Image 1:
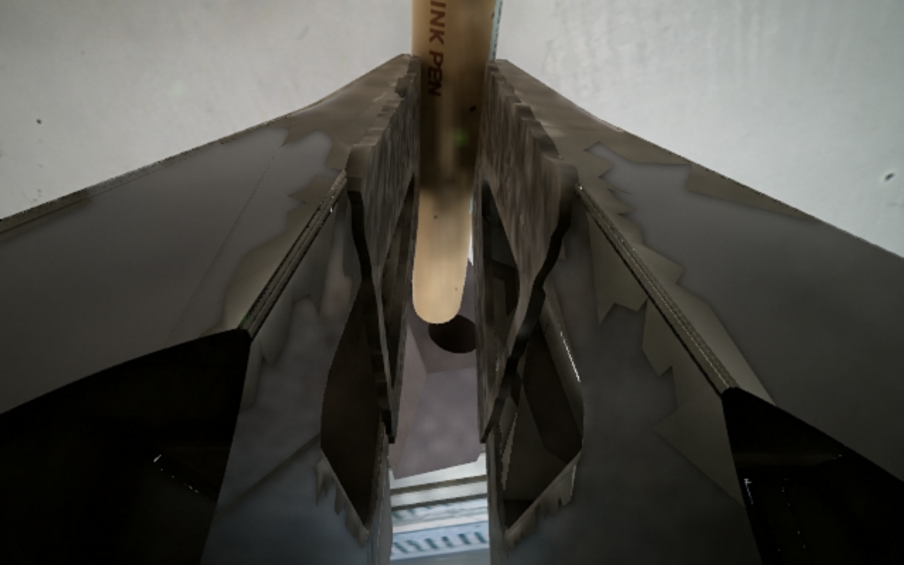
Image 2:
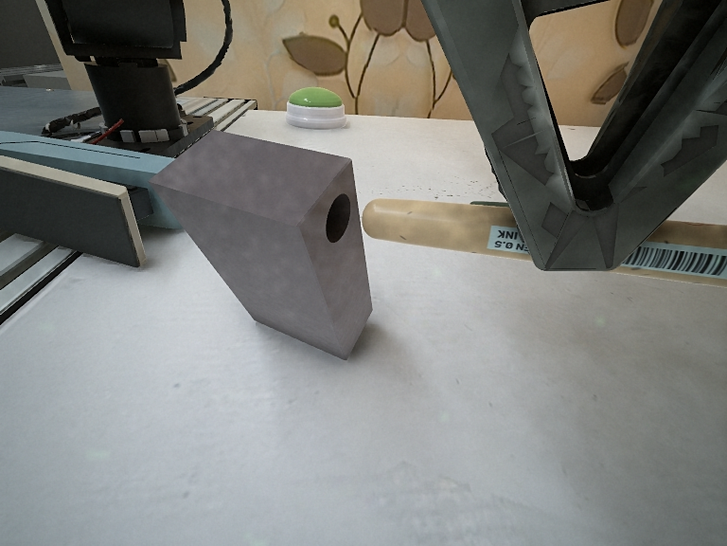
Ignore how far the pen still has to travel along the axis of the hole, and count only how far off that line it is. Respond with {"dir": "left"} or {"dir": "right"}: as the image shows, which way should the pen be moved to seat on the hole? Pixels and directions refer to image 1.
{"dir": "right"}
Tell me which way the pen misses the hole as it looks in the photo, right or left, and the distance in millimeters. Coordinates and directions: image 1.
Left, 5.3 millimeters
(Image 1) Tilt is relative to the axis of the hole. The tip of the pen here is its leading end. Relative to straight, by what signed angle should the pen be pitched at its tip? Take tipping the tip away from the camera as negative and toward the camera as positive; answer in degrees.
+7°
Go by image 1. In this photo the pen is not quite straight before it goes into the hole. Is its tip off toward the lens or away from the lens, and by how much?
Away from the lens, 7°
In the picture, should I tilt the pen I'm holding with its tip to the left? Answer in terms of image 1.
Yes
